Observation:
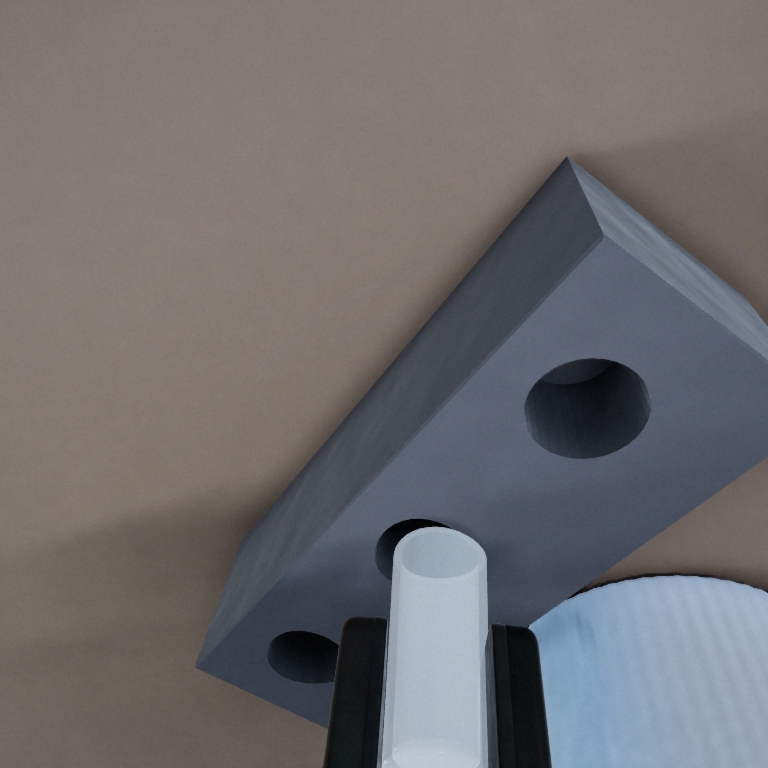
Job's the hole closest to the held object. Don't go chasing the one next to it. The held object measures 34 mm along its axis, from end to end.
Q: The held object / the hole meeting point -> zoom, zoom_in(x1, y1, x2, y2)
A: zoom_in(180, 348, 600, 768)
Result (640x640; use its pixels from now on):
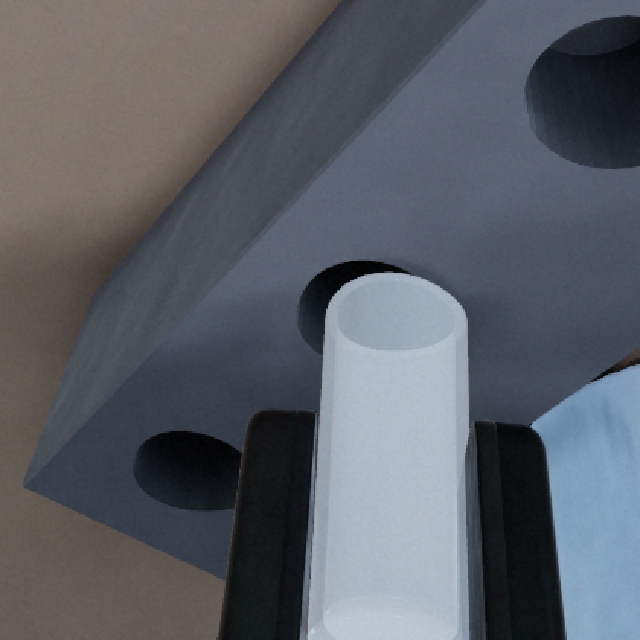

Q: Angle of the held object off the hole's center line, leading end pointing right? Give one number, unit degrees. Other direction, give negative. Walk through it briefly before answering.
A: Leading end at (394, 317)
30 mm back along its center line: (389, 599)
If it were straight, that would be at (383, 579)
The difference has a component of 7.5 px right
At about 11.38 px/mm, that's 7.5 / 11.38 = 0.7 mm
Its tail end leans asin(0.7 / 30) = 1° that way, so its leading end points left
Answer: -1

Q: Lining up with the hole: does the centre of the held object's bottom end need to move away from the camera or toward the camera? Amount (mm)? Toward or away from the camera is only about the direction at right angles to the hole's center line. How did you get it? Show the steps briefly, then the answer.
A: Leading end at (394, 317), hole at (370, 317)
Gap along the axis ≈ 2.0 mm
Pushed straight in, it lands at (395, 303)
Its miss has a component of 15.5 px toward the camera
Scale that way ≈ 6.09 px/mm
Offset = 15.5 / 6.09 = 2.5 mm
Answer: away, 2.5 mm

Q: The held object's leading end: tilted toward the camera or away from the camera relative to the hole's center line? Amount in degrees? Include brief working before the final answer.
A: Leading end at (394, 317)
30 mm back along its center line: (389, 599)
If it were straight, that would be at (383, 579)
The difference has a component of 21.6 px away from the camera
At about 6.17 px/mm, that's 21.6 / 6.17 = 3.5 mm
Its tail end leans asin(3.5 / 30) = 7° that way, so its leading end points toward the camera
Answer: toward, 7°

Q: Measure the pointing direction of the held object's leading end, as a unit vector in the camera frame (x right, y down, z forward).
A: [0.08, -0.64, 0.76]
